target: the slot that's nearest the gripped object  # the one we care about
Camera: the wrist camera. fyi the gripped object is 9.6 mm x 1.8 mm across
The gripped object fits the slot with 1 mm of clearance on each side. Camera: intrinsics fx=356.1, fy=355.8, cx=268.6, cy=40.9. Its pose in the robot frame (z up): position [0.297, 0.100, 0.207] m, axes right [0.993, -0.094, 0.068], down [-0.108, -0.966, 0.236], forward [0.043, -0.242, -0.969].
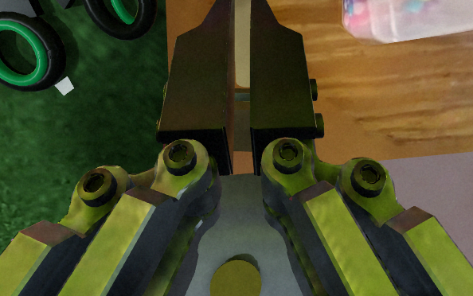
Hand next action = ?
Tilt the gripped object's tail end 5 degrees toward the viewer, pivoting on its leading end. Roll it 9 degrees clockwise, as seen from its tail end. Shift the gripped object 4.5 mm to the left and 2.8 mm toward the viewer. Then slide it straight in.
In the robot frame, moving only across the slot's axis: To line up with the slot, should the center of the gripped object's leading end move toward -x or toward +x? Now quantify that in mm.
4.5 mm -x
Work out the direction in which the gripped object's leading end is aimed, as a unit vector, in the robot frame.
[-0.05, -0.90, -0.42]
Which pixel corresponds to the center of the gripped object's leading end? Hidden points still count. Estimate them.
(248, 85)
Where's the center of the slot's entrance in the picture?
(237, 97)
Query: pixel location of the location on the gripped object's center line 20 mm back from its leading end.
(246, 48)
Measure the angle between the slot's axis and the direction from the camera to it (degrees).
37
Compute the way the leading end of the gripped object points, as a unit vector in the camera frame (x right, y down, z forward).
[0.00, 0.78, 0.63]
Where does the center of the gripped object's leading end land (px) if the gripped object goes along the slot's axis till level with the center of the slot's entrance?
(248, 90)
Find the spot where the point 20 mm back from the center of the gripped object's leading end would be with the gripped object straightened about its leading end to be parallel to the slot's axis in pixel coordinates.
(246, 51)
